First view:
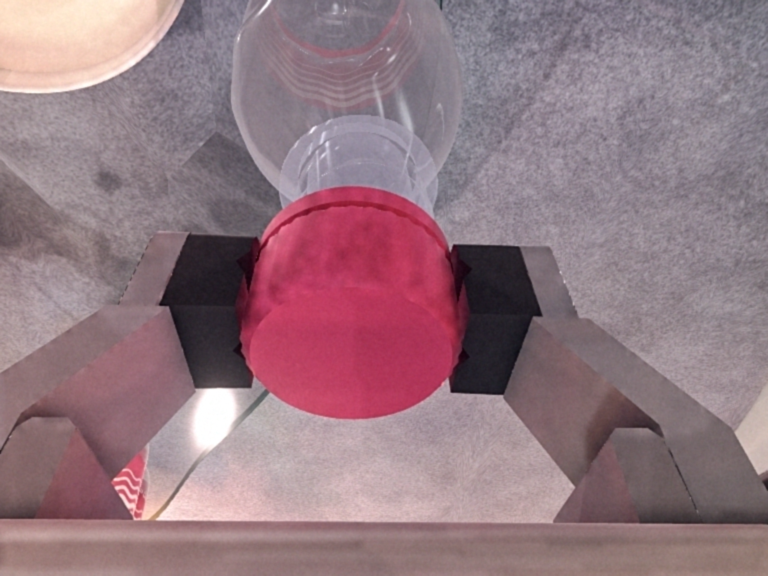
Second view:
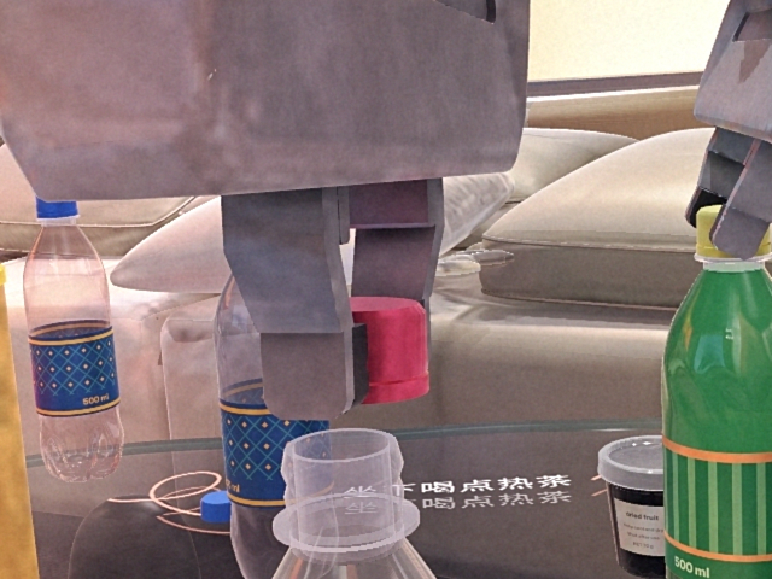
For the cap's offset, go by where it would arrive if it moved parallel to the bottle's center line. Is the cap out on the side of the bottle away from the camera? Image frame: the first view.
No

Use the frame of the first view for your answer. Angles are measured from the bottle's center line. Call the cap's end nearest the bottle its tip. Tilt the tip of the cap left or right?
Left

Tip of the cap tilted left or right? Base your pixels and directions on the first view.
Right

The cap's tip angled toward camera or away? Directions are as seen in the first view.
away

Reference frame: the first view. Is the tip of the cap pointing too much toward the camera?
No

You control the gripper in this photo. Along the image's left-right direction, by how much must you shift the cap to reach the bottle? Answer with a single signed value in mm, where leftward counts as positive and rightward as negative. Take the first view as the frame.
-2.2 mm

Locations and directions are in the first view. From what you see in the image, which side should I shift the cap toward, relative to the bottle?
The right

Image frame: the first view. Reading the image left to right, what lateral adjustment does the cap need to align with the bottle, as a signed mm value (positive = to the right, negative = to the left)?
+2.2 mm
